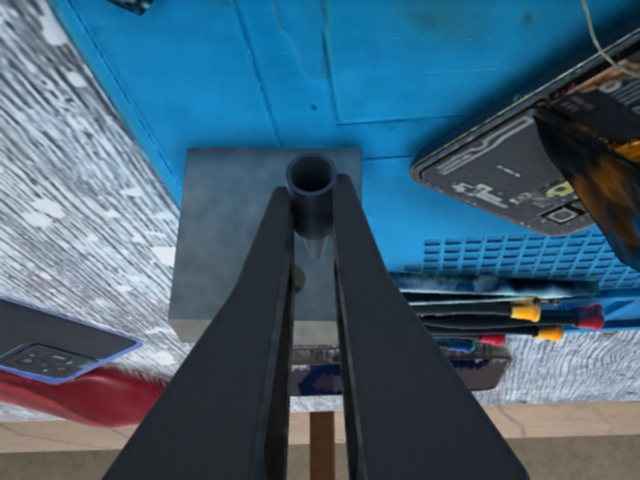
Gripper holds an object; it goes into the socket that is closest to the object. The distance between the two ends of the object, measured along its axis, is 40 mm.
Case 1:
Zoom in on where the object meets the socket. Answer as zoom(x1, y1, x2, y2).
zoom(200, 210, 370, 380)
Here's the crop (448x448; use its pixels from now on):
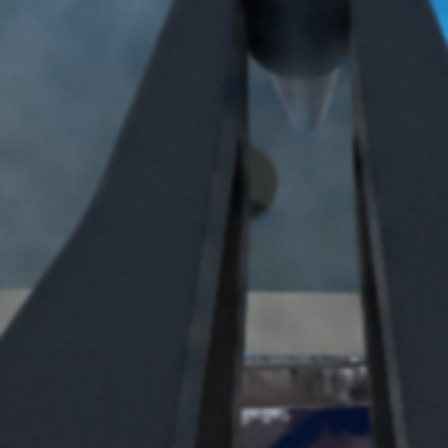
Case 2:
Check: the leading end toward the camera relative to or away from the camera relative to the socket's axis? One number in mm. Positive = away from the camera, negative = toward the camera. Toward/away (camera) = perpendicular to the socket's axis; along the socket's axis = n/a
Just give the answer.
-5
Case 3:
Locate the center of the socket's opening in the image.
(232, 182)
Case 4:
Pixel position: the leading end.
(307, 120)
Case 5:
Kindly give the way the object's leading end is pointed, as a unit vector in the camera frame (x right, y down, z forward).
[0.01, 0.43, 0.90]
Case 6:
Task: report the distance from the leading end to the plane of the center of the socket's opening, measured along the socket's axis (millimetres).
24
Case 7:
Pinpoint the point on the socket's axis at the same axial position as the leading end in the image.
(217, 85)
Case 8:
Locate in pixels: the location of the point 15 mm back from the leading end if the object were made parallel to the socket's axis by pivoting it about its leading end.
(303, 49)
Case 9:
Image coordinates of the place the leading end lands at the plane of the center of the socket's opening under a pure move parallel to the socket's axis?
(313, 214)
